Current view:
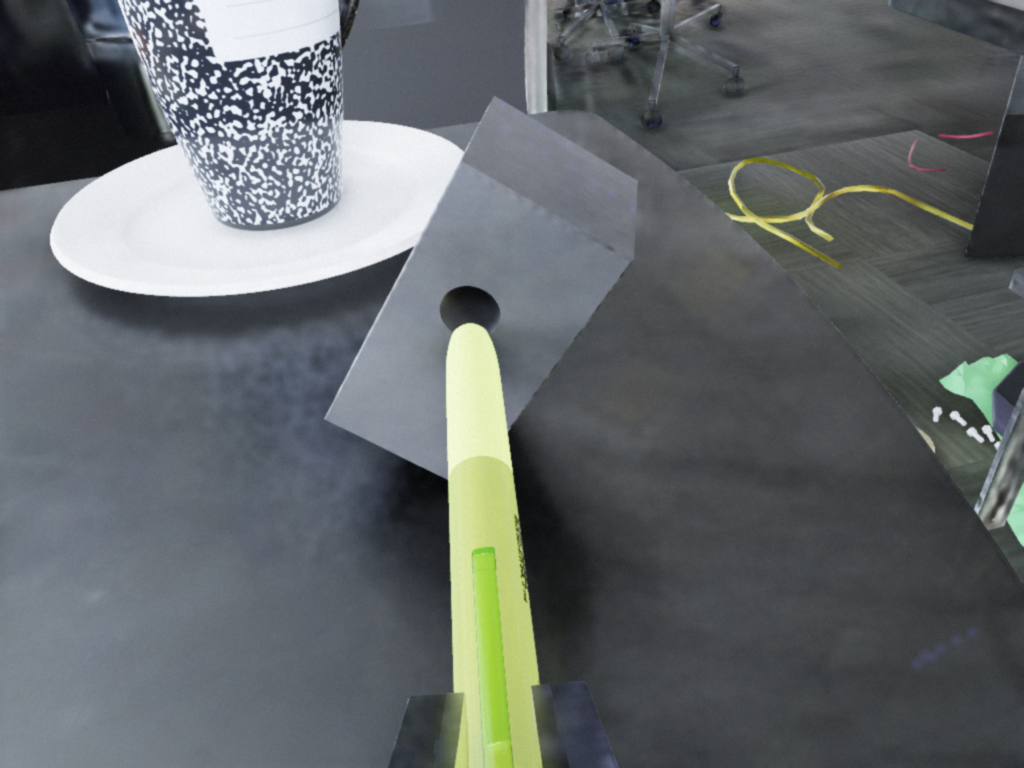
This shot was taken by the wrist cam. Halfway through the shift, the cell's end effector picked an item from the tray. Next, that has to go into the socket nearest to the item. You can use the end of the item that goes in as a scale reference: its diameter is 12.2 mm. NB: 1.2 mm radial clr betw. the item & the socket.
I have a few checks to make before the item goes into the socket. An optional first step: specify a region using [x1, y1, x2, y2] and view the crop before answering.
[370, 210, 610, 450]
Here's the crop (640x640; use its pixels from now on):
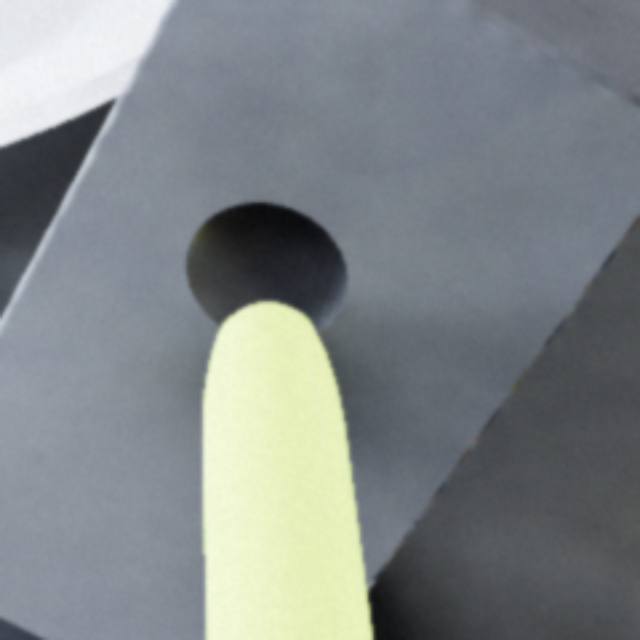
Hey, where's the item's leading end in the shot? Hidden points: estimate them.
(266, 340)
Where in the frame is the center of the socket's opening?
(266, 274)
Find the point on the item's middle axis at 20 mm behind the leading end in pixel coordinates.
(276, 469)
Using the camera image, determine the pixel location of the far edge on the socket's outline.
(245, 339)
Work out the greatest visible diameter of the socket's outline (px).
164 px
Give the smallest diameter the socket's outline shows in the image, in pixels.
137 px
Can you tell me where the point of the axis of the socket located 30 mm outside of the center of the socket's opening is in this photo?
(198, 471)
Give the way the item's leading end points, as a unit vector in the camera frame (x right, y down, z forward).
[-0.08, -0.58, 0.81]
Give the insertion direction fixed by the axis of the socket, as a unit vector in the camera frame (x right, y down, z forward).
[0.14, -0.58, 0.80]
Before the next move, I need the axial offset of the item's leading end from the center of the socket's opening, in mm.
2.1 mm
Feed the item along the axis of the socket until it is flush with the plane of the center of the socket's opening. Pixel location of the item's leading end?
(271, 327)
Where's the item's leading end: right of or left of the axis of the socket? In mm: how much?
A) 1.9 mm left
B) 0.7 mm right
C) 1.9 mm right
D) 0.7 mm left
C
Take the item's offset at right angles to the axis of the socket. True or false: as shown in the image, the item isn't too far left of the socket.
True
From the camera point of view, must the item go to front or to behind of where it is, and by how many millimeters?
To front, 5.2 mm
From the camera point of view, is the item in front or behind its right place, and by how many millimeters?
Behind, 5.2 mm
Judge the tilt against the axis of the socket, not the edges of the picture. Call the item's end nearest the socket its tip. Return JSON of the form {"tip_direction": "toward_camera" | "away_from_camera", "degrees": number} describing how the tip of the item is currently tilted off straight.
{"tip_direction": "away_from_camera", "degrees": 4.3}
